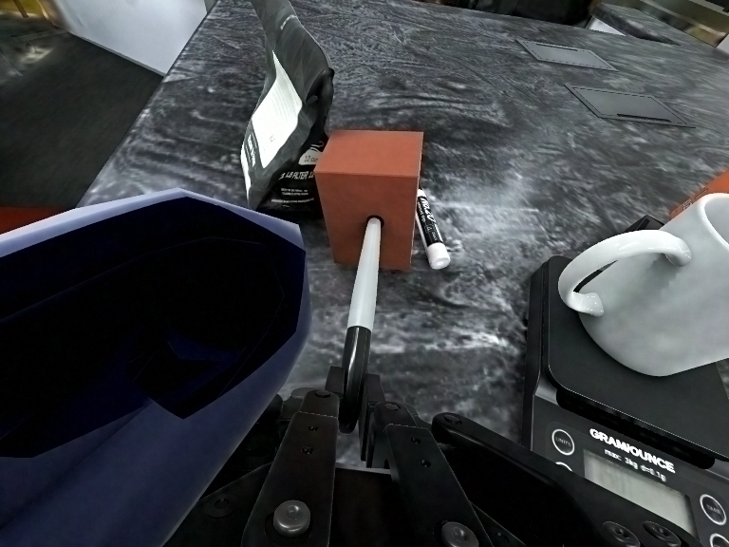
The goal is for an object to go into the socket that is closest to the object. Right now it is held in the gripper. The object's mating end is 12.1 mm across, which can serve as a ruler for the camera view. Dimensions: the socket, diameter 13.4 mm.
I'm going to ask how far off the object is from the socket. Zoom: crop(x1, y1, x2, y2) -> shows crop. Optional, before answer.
crop(320, 180, 420, 280)
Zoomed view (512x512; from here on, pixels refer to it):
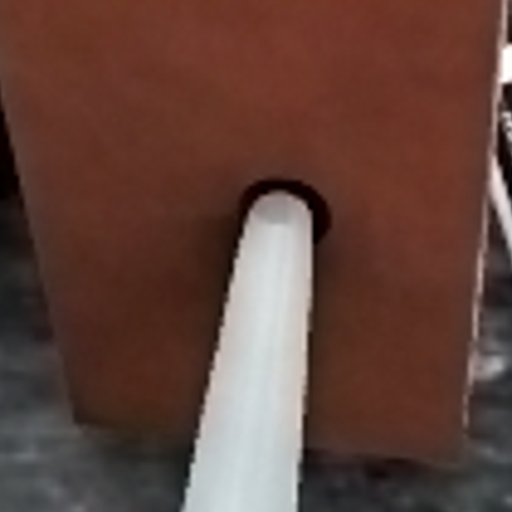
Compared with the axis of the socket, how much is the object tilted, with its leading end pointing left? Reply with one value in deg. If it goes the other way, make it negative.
3.6
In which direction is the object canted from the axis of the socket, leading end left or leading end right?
left
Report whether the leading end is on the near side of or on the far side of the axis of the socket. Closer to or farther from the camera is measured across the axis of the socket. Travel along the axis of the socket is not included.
near side
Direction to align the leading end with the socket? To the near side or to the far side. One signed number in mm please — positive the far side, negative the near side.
1.7
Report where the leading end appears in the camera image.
[282, 205]
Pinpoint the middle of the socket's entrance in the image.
[283, 214]
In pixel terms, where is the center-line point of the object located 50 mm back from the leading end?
[242, 491]
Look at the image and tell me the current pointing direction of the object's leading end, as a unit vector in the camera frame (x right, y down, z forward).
[0.12, -0.79, 0.60]
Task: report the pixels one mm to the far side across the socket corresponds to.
5.2
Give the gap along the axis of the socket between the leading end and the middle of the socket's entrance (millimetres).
0.2 mm
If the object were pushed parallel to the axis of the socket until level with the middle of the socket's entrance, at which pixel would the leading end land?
[282, 204]
